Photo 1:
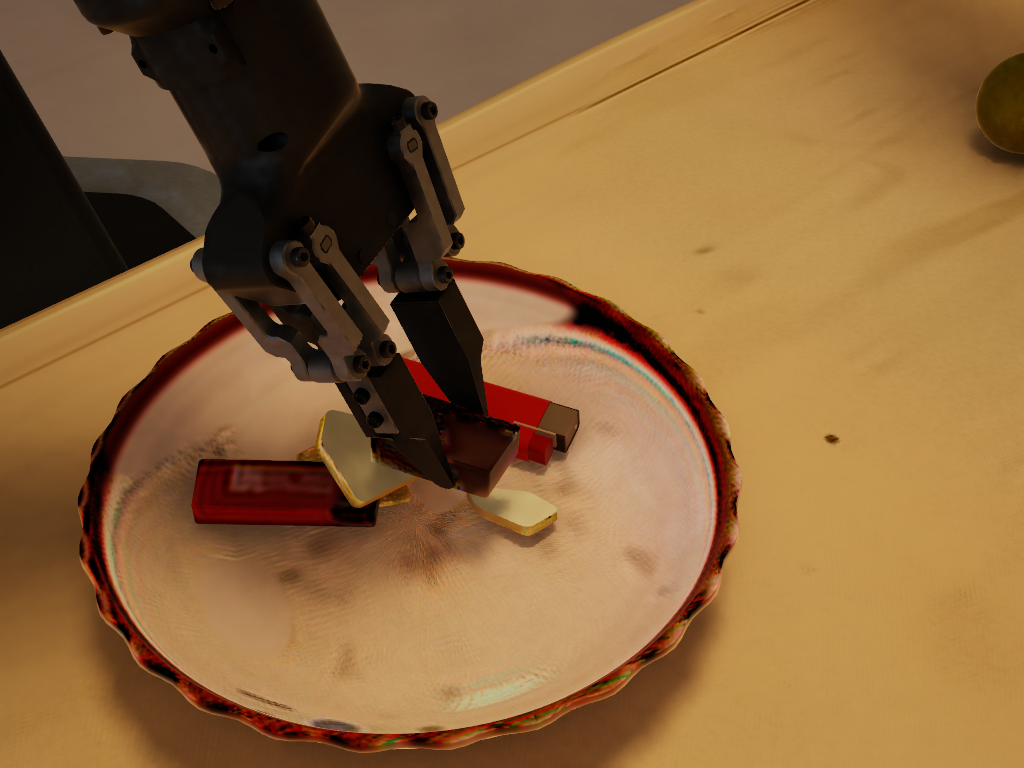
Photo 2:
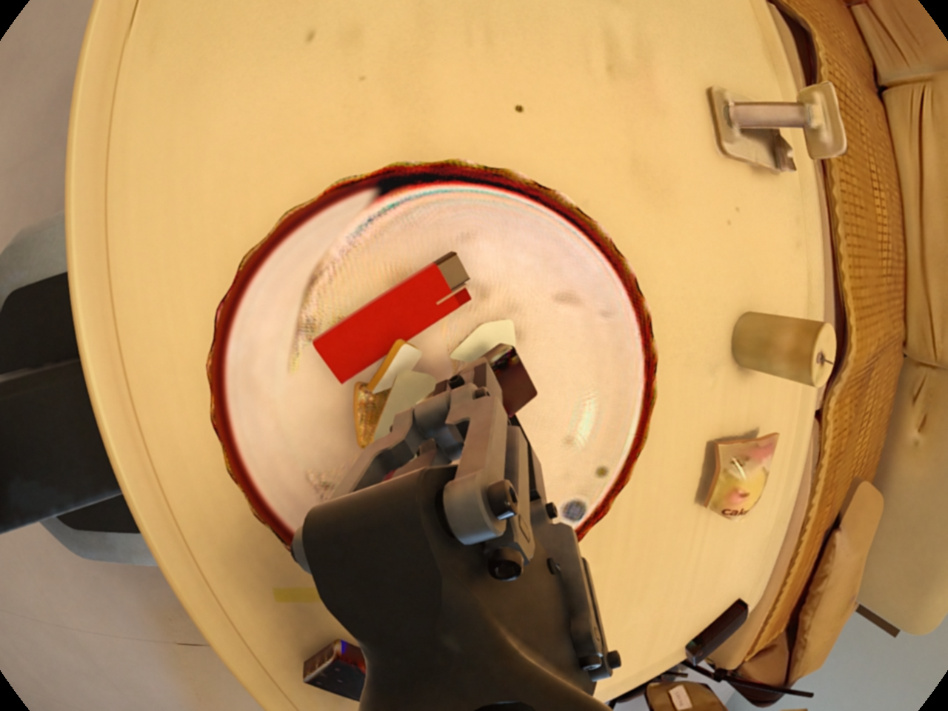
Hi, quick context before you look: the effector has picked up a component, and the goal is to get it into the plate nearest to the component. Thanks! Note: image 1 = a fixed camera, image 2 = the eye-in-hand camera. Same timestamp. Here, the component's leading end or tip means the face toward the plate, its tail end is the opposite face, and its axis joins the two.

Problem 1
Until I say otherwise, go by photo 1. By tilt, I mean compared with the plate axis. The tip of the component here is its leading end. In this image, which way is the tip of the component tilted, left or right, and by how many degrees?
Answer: Left, 4 degrees

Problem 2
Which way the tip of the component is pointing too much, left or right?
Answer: It points too much to the left.

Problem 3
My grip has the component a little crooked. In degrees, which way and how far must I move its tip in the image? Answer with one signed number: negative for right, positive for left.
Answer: -4°

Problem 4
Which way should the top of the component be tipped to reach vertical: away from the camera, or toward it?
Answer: away

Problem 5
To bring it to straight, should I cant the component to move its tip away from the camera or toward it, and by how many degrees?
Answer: Tip toward the camera, 2°

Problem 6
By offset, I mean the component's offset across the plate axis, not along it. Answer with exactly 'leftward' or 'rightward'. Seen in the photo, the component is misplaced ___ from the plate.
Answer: rightward
